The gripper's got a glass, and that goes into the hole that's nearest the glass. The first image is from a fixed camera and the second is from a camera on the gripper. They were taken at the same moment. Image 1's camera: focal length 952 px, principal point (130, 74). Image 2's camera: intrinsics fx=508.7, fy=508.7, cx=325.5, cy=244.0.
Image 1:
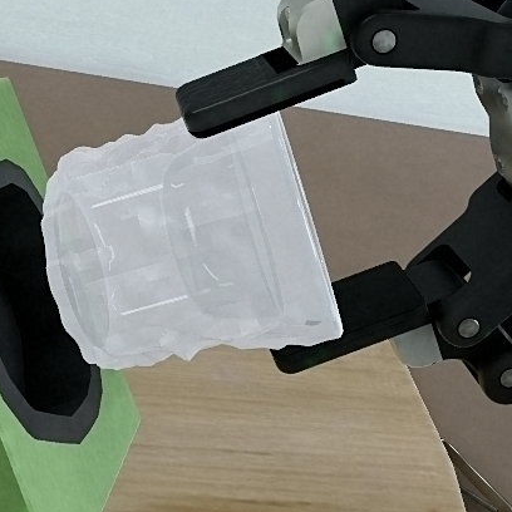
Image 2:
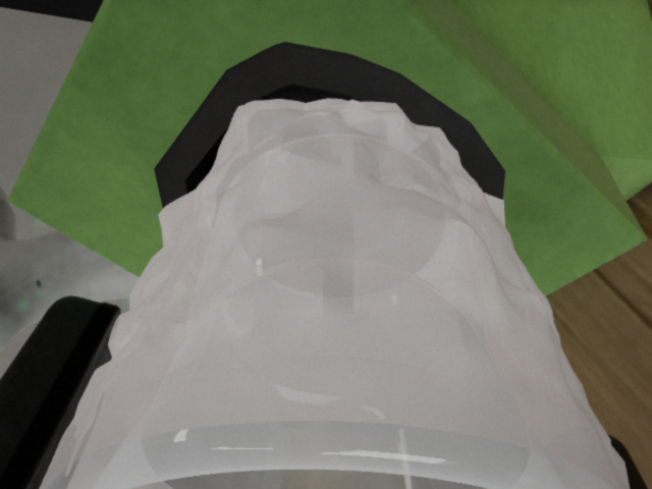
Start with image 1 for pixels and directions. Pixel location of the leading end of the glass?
(76, 263)

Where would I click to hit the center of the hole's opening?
(36, 298)

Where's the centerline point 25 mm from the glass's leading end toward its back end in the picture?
(176, 236)

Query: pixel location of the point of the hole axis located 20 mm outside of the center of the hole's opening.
(114, 270)

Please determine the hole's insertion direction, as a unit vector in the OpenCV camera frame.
[-0.91, 0.36, 0.18]

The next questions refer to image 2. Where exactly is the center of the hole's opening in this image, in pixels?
(316, 229)

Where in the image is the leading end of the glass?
(324, 227)

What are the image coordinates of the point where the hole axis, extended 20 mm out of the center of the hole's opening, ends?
(302, 299)

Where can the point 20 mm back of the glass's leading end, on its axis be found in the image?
(319, 311)

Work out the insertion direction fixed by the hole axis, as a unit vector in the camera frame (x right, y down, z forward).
[0.11, -0.65, 0.75]

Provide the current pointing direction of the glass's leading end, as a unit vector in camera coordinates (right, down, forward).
[0.03, -0.68, 0.73]

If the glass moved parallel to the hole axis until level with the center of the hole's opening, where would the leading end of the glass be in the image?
(330, 196)

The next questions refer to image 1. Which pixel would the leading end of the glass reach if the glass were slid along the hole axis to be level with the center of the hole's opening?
(40, 276)

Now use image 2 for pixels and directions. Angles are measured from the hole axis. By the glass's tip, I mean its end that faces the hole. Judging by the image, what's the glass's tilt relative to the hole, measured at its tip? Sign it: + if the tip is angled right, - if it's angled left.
-5°

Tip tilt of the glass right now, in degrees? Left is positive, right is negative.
+5°

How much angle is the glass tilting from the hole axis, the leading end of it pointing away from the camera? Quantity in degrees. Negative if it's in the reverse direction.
-1

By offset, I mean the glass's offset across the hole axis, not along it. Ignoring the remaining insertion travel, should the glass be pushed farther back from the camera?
Yes.

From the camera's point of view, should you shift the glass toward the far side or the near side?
The far side

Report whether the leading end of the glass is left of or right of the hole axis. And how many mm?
1.4 mm right

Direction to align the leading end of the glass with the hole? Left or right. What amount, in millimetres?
1.4 mm left

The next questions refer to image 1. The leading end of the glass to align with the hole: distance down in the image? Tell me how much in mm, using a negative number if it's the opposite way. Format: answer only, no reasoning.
4.5

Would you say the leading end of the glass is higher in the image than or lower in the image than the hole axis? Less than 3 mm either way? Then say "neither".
higher

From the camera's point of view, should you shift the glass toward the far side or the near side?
The near side

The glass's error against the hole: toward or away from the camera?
Away
